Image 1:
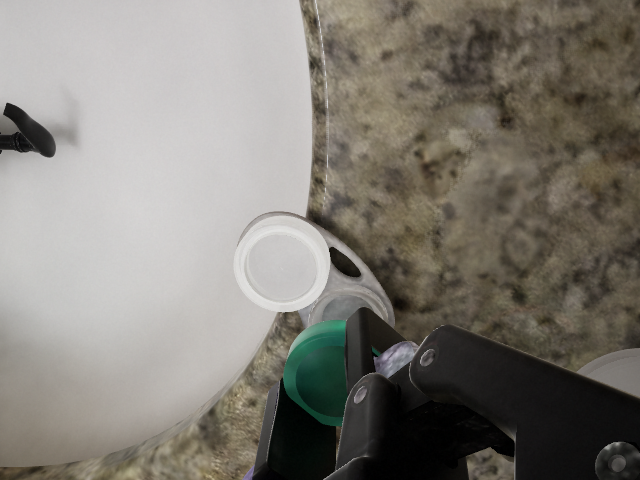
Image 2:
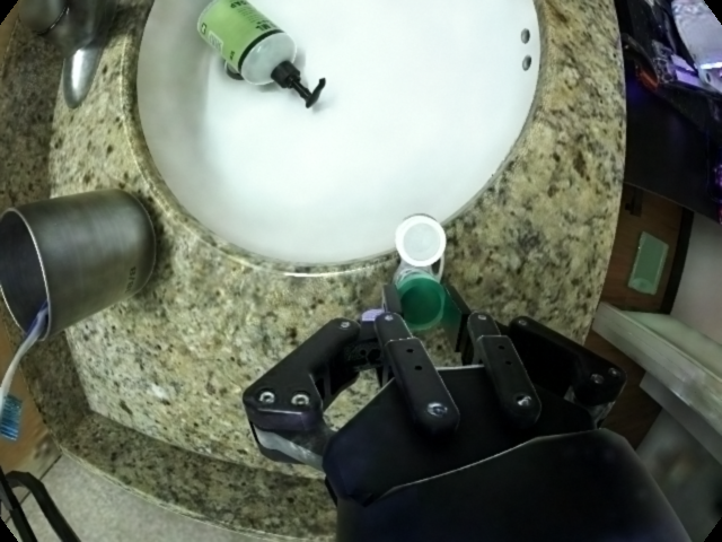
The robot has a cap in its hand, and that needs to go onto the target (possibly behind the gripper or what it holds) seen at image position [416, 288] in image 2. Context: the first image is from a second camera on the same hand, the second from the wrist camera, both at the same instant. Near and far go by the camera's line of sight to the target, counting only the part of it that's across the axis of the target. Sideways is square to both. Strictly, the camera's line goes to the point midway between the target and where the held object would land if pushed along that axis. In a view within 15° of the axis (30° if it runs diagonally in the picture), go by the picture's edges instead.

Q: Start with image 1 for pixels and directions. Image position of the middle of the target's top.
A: (348, 328)

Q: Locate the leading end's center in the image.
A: (338, 365)

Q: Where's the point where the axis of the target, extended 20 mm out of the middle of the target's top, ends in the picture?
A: (345, 360)

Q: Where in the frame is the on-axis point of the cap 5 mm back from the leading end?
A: (337, 374)

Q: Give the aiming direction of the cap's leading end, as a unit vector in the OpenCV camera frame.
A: [0.09, -0.32, 0.94]

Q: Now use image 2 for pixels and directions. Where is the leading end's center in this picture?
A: (417, 299)

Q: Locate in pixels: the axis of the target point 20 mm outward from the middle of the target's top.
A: (422, 300)

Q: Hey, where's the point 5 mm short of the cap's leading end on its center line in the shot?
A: (419, 302)

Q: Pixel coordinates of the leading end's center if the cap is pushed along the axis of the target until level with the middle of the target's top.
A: (412, 288)

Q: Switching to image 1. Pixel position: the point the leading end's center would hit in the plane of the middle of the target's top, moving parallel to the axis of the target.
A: (341, 333)

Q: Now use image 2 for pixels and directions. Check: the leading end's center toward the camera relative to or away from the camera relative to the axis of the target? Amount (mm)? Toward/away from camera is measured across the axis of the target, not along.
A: Toward, 1.6 mm

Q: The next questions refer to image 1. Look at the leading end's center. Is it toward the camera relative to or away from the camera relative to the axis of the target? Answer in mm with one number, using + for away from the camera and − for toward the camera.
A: +2.0
